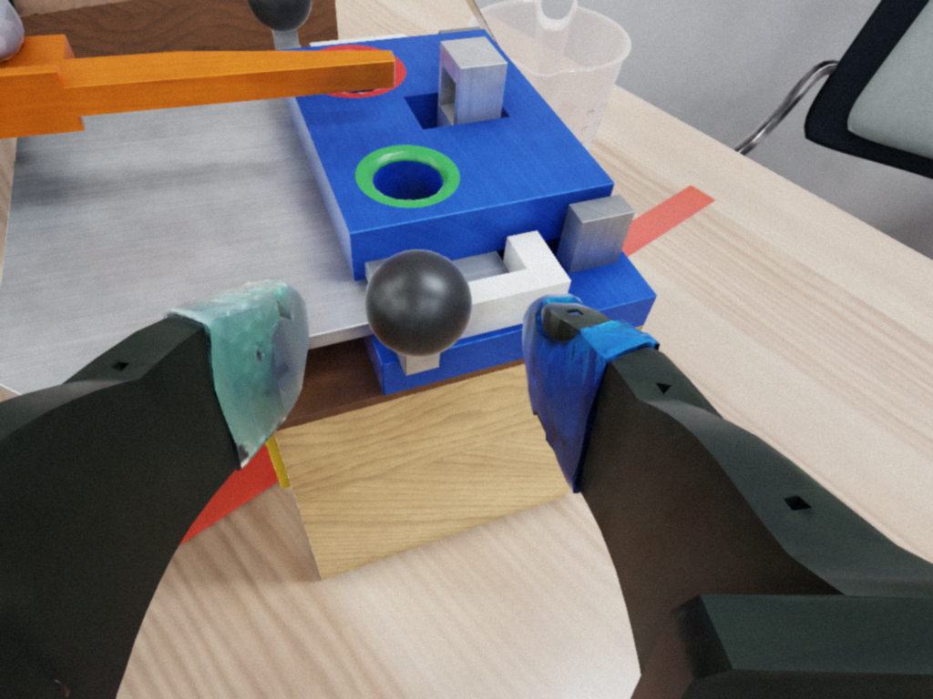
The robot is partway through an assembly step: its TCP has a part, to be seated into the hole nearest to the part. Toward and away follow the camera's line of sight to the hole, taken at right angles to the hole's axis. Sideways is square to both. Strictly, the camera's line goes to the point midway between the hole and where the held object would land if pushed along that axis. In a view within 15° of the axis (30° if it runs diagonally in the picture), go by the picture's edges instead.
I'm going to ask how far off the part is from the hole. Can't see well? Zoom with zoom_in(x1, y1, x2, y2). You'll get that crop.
zoom_in(280, 0, 510, 230)
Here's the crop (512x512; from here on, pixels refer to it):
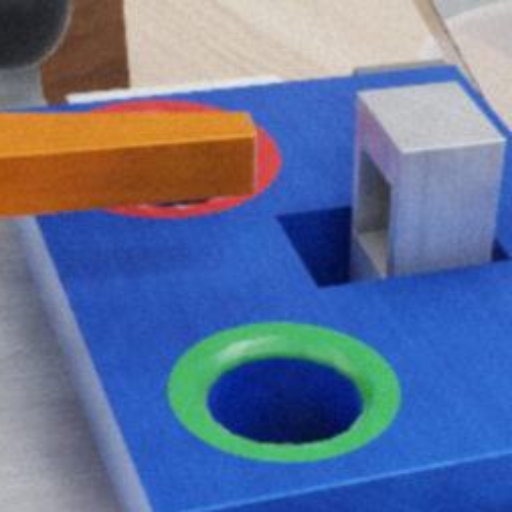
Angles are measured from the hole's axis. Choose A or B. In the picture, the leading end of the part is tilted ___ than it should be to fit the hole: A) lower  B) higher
A
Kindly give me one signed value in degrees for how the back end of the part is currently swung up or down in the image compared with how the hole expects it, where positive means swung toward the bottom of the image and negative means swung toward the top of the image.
-2°
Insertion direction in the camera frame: [0.93, -0.24, 0.28]
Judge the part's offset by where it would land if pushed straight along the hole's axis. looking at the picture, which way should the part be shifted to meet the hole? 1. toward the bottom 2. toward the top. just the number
1
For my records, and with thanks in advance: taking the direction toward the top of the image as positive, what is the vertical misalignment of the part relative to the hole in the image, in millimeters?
+8.5 mm
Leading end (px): (252, 153)
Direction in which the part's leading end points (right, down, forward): [0.94, -0.20, 0.26]
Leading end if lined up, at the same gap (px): (253, 228)
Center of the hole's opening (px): (375, 212)
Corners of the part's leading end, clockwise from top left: (247, 109), (259, 134), (257, 196), (247, 170)
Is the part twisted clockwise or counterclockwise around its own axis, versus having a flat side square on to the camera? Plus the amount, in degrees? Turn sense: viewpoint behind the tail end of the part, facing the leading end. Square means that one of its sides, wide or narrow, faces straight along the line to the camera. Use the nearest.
33° clockwise
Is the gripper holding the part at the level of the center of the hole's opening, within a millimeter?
No
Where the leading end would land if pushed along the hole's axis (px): (379, 139)
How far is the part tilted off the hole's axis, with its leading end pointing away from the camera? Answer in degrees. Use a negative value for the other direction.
-2
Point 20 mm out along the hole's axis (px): (226, 232)
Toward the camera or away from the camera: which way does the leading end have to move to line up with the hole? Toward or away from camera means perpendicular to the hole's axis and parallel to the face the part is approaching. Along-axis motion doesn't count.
Away
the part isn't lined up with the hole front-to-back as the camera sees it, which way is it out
forward, toward the camera
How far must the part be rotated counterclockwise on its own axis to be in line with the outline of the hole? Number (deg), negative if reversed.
6
